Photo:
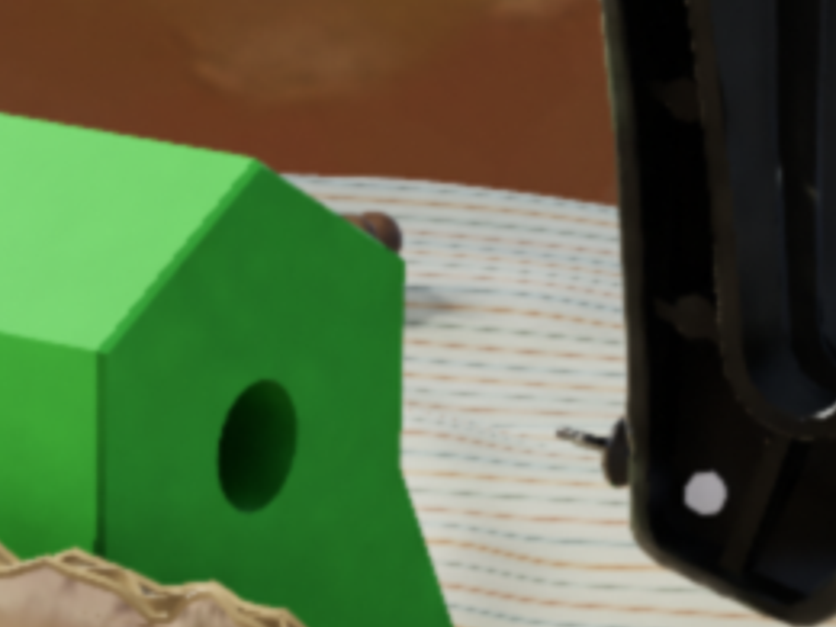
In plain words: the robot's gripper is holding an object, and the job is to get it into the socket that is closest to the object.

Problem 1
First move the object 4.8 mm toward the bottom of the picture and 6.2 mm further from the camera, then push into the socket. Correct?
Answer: No. Tilt the object's back end 4 degrees toward the top of the picture, pivoting on its leading end. Then make that move, and push it straight in.

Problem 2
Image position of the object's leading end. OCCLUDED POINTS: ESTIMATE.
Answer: (557, 431)

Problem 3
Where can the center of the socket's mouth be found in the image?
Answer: (257, 446)

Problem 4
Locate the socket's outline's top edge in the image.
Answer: (271, 379)

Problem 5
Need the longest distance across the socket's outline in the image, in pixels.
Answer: 135 px

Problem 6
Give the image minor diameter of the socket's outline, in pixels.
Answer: 76 px

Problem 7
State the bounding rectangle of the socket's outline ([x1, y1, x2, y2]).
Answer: [217, 379, 297, 513]

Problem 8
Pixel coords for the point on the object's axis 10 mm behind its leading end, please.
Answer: (686, 468)

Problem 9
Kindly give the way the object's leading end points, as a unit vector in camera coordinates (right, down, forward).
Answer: [-0.77, -0.26, 0.58]

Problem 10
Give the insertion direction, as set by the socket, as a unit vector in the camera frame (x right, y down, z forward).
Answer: [-0.78, -0.19, 0.60]

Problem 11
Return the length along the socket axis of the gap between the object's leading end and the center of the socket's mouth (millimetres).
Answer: 27.0 mm

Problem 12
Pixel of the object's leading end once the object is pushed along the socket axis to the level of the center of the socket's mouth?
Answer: (219, 365)

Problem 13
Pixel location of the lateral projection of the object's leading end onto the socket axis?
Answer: (593, 514)

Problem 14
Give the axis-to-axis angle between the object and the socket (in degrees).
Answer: 4 degrees
